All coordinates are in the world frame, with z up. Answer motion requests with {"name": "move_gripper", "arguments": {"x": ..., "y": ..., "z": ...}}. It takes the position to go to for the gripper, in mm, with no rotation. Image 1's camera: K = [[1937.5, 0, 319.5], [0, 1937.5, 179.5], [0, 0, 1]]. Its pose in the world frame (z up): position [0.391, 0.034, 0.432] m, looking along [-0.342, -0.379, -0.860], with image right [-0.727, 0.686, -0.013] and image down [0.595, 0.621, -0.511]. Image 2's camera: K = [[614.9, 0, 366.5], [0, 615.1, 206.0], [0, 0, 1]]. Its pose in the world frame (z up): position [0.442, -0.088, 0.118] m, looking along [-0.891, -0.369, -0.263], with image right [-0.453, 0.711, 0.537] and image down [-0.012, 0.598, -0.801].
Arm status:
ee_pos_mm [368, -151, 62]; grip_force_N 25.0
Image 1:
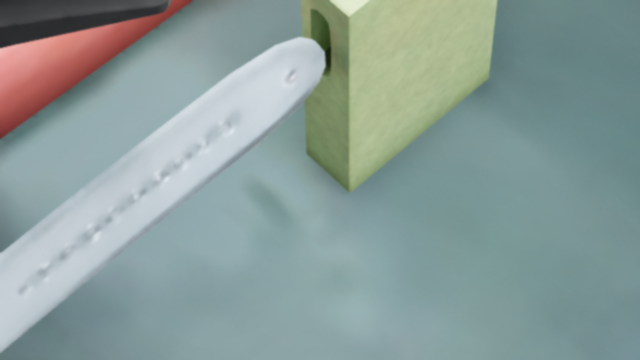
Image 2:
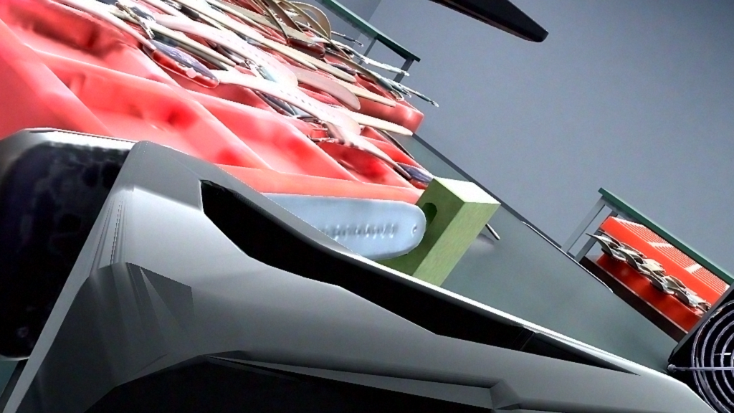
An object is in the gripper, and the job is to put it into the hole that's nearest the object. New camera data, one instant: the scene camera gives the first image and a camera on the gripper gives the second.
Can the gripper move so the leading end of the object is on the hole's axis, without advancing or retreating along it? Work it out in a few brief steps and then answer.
Now at [368, -151, 62]
Move by [0, -3, -2]
x: 368 + 0 = 368
y: -151 - 3 = -154
z: 62 - 2 = 60
So: {"name": "move_gripper", "arguments": {"x": 368, "y": -154, "z": 60}}

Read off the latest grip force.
25.0 N
